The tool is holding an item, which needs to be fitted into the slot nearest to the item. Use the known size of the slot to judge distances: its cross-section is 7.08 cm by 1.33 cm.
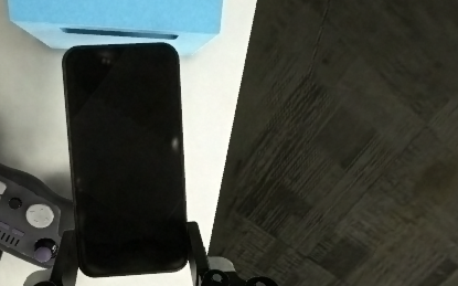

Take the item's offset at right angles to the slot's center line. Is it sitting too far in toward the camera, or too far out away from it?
Too far in toward the camera
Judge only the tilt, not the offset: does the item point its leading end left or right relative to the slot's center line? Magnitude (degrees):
left, 4°
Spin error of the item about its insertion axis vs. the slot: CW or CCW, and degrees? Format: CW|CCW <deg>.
CCW 2
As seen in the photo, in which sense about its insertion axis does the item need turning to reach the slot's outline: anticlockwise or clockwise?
clockwise
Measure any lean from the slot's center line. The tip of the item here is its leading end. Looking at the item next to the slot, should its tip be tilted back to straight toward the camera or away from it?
Its tip should be tilted back toward the camera.
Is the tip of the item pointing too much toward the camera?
No
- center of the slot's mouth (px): (120, 33)
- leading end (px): (120, 46)
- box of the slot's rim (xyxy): [58, 27, 179, 39]
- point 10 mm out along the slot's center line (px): (120, 52)
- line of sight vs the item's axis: 66°
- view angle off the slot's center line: 78°
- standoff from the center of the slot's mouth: 9.0 mm
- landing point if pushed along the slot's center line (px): (120, 29)
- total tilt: 15°
